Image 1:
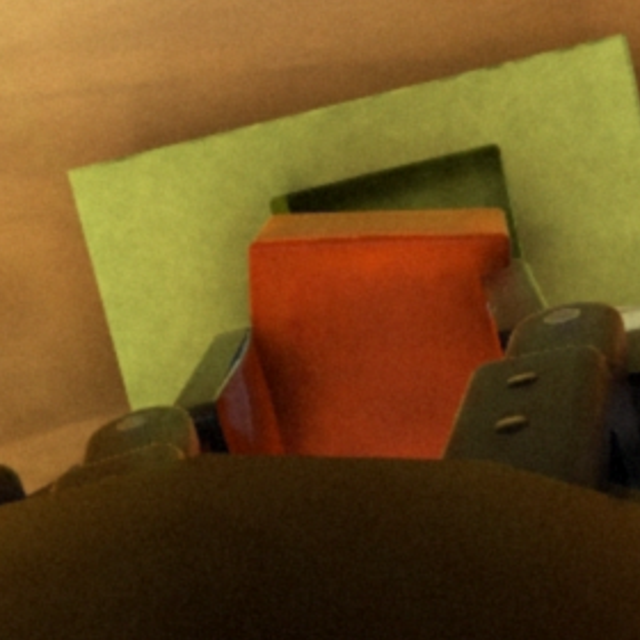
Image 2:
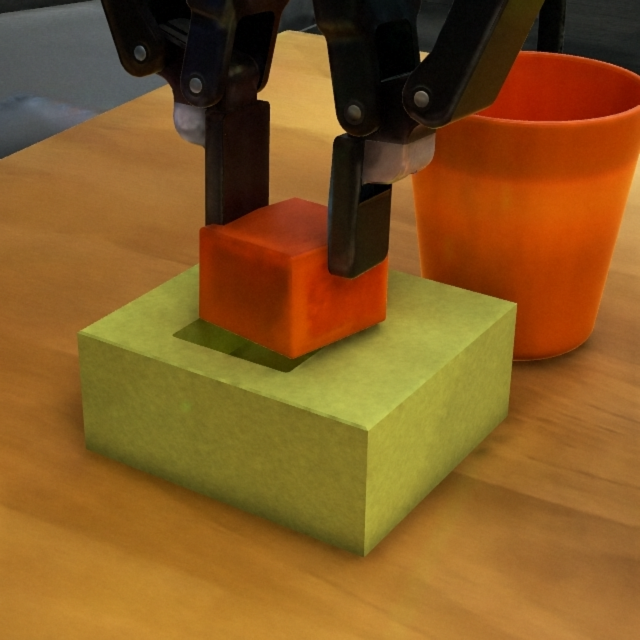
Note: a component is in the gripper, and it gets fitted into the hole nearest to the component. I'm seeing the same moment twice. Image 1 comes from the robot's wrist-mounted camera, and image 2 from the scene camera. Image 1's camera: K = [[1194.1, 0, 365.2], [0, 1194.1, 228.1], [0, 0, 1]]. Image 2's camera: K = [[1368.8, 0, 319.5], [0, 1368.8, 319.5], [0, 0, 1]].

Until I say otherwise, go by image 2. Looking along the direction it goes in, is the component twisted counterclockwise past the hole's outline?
No.
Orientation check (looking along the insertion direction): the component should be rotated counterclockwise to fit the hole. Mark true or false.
True
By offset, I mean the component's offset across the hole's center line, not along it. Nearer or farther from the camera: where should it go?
nearer
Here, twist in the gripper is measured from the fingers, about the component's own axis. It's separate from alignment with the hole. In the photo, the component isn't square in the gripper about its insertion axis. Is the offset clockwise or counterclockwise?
Clockwise
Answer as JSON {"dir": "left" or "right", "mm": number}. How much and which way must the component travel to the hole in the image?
{"dir": "left", "mm": 7}
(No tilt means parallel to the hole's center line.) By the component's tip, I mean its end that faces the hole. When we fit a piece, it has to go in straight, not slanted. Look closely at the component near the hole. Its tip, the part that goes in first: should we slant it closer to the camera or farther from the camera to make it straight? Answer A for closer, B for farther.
B
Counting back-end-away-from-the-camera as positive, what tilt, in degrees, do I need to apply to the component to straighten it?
-3 degrees
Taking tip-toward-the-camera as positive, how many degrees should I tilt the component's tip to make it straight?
-3 degrees
